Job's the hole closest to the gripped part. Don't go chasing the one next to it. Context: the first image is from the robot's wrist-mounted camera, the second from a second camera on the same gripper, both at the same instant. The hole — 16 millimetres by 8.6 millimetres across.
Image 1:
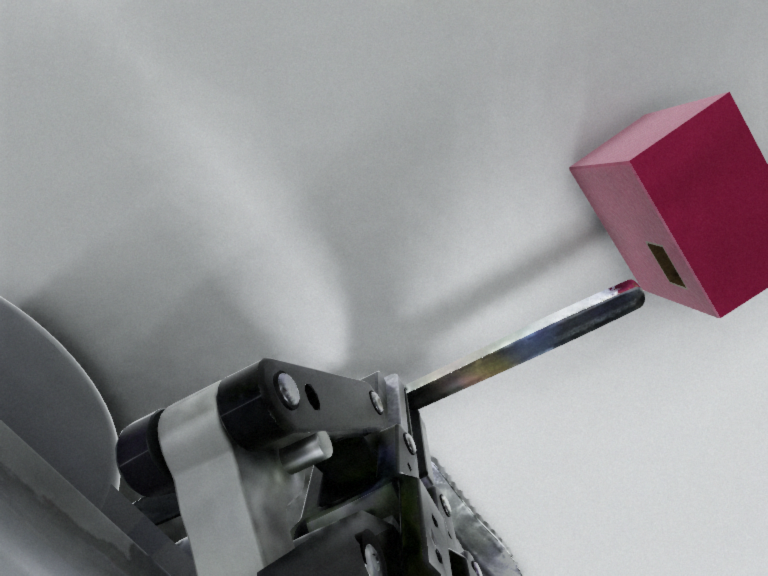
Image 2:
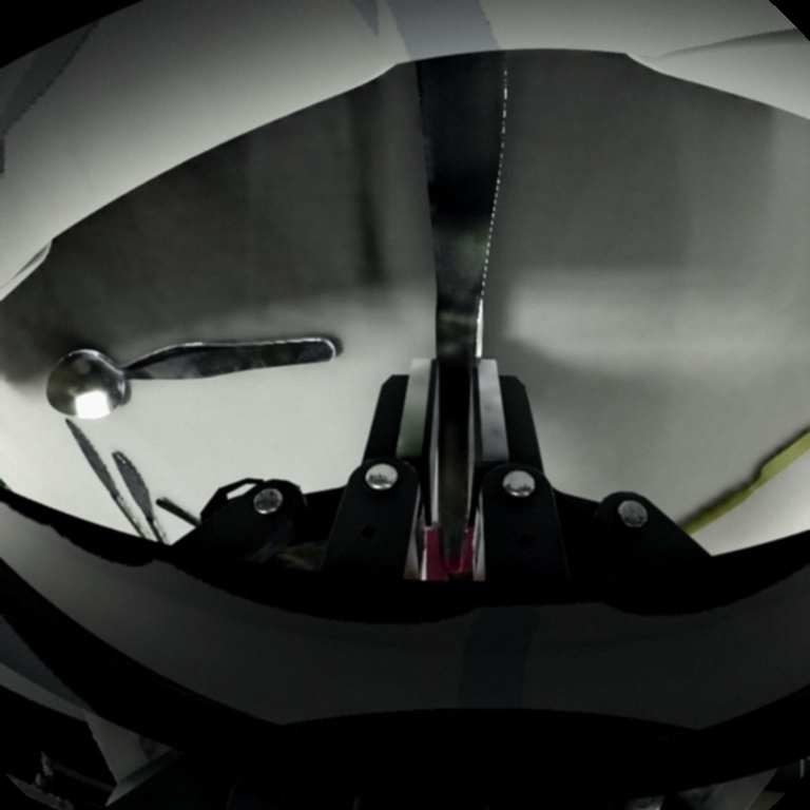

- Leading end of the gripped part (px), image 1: [641, 290]
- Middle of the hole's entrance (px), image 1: [666, 264]
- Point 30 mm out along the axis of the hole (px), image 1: [584, 318]
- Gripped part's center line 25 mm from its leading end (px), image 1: [568, 323]
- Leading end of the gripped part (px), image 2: [452, 567]
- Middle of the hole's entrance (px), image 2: [462, 580]
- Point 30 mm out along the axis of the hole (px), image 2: [456, 553]
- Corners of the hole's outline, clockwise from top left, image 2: [445, 573], [479, 570], [480, 586], [446, 589]
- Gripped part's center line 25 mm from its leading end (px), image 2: [453, 538]
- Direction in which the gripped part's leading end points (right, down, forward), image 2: [0.07, 0.80, 0.60]
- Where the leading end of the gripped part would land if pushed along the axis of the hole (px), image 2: [454, 575]
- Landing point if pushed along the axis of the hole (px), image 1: [667, 273]
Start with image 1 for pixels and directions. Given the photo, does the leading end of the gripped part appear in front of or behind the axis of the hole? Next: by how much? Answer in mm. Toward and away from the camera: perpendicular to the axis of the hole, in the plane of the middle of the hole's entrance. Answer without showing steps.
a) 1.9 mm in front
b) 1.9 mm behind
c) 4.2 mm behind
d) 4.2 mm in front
c
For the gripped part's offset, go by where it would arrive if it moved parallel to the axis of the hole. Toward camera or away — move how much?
4.2 mm toward the camera.
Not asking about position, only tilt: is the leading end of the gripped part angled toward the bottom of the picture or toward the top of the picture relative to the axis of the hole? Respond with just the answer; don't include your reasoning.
Down
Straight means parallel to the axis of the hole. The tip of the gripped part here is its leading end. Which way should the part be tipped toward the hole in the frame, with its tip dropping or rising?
rising
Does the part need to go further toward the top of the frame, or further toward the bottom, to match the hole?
Further toward the top
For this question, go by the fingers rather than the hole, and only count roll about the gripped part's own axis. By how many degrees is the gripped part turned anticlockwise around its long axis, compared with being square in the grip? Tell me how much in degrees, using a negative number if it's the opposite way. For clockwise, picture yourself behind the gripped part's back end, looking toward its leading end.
-19.0
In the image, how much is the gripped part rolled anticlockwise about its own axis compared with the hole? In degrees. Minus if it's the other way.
-23.1
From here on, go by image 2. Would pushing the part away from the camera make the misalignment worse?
Yes
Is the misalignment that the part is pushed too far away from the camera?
Yes
